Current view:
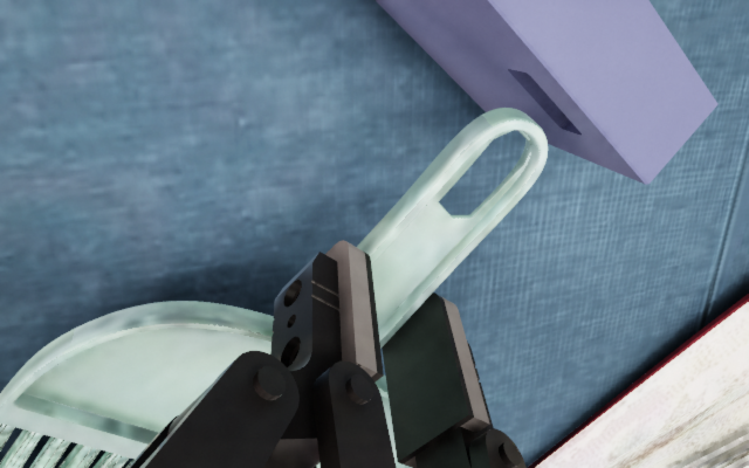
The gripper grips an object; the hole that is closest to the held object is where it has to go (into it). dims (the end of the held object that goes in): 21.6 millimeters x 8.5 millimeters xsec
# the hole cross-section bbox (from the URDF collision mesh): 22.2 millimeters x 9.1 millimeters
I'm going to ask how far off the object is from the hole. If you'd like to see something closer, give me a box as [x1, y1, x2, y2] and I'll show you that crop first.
[370, 50, 690, 370]
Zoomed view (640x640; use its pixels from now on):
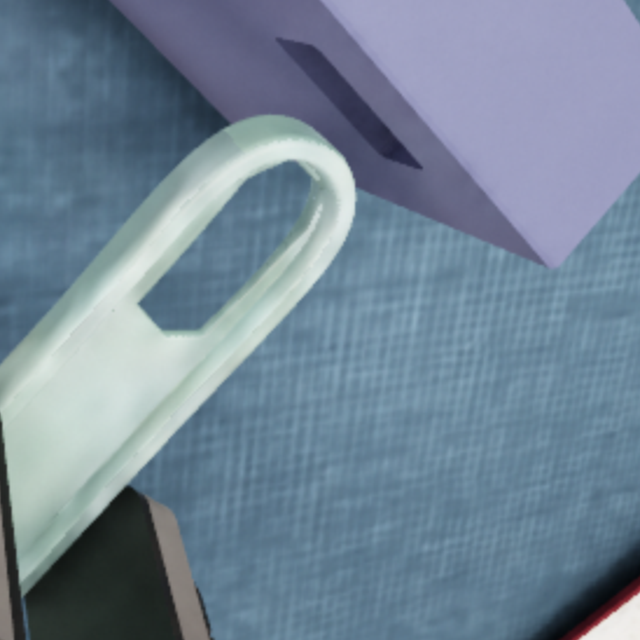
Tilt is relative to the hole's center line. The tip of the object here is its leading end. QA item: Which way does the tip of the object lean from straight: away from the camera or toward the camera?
The tip leans 13° toward the camera.
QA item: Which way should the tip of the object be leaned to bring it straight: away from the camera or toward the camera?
The tip should be leaned 13° away from the camera.
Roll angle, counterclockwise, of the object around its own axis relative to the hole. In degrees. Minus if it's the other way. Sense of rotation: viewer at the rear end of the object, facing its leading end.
0
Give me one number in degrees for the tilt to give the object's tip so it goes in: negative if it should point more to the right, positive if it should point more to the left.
+2°
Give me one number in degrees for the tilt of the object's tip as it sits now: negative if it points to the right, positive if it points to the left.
-2°
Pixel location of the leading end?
(324, 138)
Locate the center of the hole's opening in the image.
(350, 104)
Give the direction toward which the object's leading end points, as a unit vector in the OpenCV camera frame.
[0.62, -0.72, -0.31]
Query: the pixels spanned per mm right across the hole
9.0
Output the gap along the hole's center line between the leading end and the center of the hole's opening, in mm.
4.6 mm
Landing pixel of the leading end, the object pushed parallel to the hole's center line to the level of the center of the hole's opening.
(351, 106)
